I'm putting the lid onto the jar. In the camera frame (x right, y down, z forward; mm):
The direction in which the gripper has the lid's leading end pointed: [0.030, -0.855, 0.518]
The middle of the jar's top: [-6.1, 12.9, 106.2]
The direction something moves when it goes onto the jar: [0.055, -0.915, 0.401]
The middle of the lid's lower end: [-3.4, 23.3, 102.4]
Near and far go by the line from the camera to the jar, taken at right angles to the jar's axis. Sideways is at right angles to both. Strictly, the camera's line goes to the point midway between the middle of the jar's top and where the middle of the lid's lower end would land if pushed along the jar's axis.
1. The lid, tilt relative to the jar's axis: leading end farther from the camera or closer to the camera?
farther

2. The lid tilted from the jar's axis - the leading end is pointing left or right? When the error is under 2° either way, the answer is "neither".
neither

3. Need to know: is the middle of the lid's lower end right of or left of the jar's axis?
right

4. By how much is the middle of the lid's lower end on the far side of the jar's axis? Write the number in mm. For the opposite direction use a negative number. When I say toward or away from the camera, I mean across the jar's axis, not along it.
+0.6
